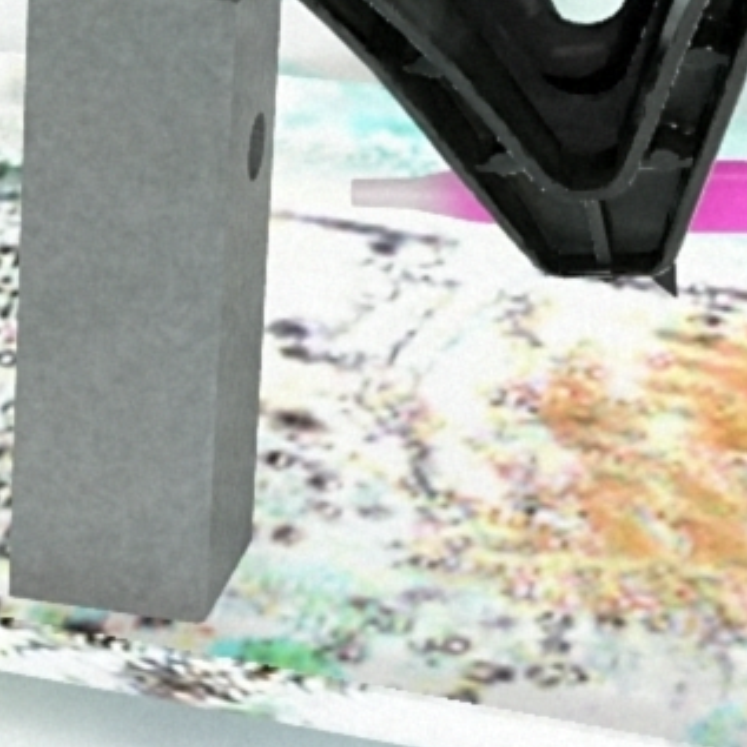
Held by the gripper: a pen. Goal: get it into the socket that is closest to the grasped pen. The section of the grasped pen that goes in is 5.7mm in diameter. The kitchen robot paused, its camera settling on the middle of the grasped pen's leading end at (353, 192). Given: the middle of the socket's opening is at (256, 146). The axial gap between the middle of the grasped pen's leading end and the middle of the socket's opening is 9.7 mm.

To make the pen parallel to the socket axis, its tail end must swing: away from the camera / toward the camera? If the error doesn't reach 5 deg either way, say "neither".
neither
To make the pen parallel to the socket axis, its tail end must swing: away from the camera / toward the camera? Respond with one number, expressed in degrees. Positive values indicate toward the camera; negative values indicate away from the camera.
-2
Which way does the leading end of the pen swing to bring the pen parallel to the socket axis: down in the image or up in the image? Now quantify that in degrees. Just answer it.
7 deg up
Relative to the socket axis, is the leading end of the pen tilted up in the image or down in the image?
down
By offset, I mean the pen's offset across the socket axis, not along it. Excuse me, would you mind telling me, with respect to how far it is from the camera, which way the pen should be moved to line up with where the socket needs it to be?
Nearer the camera
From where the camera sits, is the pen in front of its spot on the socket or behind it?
behind
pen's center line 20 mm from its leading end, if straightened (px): (550, 218)
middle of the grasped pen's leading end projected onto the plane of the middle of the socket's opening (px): (258, 180)
